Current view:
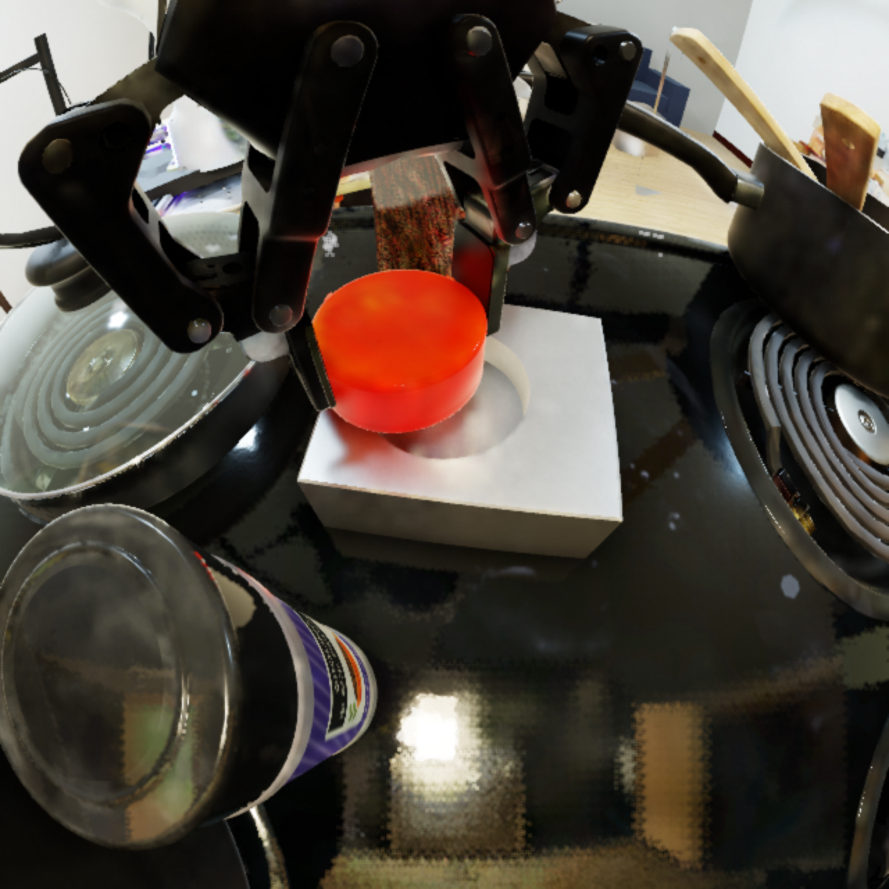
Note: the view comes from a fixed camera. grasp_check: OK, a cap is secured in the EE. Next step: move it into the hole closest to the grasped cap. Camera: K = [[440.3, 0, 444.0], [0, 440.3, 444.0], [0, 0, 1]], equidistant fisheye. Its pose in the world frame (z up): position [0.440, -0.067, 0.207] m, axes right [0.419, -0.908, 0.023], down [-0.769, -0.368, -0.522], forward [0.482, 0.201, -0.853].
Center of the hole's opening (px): (446, 385)
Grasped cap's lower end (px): (401, 367)
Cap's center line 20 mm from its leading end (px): (397, 324)
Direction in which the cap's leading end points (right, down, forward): [-0.01, 0.53, 0.85]
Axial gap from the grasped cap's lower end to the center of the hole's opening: 0.001 m
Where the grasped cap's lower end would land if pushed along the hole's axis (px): (401, 368)
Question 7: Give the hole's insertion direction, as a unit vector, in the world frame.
[0.00, 0.00, -1.00]
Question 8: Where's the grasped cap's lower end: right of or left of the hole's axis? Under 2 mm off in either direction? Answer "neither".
Left
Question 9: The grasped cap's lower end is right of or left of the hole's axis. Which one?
Left
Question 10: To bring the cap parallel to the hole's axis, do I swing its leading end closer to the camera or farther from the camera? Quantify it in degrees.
Farther, 0.3°
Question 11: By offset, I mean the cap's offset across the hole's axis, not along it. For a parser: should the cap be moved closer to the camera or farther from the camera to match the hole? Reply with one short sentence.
It should be moved closer to the camera.
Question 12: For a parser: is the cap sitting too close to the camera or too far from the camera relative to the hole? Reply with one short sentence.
It is too far from the camera.
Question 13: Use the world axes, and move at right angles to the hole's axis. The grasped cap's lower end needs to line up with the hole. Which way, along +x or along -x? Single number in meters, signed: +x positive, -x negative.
0.000
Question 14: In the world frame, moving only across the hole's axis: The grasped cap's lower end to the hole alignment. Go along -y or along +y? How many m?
-y, 0.017 m
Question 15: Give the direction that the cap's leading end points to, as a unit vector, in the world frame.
[0.00, -0.01, -1.00]
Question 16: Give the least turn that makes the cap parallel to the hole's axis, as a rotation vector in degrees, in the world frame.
[1, 0, 0]
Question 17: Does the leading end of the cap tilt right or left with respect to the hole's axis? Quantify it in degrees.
Right, 0.6°
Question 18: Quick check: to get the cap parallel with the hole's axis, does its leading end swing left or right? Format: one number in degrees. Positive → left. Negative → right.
0.6
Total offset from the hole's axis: 0.017 m
